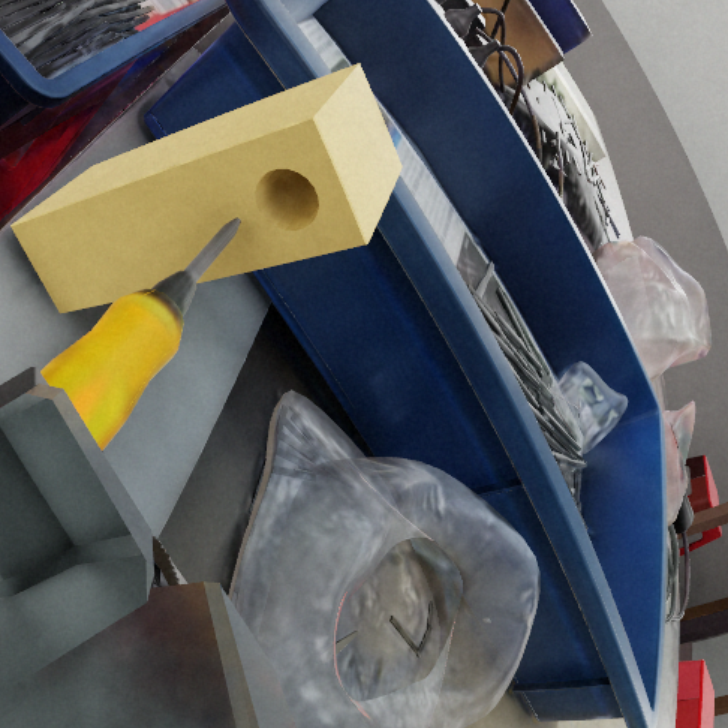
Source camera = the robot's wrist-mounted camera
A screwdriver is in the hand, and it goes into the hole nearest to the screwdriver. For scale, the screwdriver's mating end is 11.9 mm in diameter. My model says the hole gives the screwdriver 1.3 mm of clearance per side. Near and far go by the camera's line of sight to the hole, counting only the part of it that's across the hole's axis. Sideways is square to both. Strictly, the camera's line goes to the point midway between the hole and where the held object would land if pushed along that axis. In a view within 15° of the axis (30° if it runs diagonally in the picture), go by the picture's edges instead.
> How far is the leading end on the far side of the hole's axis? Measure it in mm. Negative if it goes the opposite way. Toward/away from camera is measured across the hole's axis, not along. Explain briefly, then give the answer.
Leading end at (237, 220), hole at (286, 200)
Gap along the axis ≈ 3.4 mm
Pushed straight in, it lands at (243, 214)
Its miss has a component of 38.0 px away from the camera
Scale that way ≈ 3.8 px/mm
Offset = 38.0 / 3.8 = 10.0 mm
Answer: 10.0
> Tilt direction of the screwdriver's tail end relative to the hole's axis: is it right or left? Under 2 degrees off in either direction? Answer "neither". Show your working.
Leading end at (237, 220)
50 mm back along its center line: (122, 353)
If it were straight, that would be at (124, 351)
The difference has a component of 0.4 px left
At about 5.93 px/mm, that's 0.4 / 5.93 = 0.1 mm
Its tail end leans asin(0.1 / 50) = 0° that way
Answer: neither
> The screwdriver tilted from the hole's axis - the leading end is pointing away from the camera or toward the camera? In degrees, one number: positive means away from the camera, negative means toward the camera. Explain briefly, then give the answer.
If it were straight, the screwdriver would be seen about 35° from end-on
It's seen about 36° from end-on
Its tail end leans 36 - 35 = 1° away from the camera, so its leading end points toward the camera
Answer: -1
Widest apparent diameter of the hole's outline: 67 px
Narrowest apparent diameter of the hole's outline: 57 px
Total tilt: 1 degree
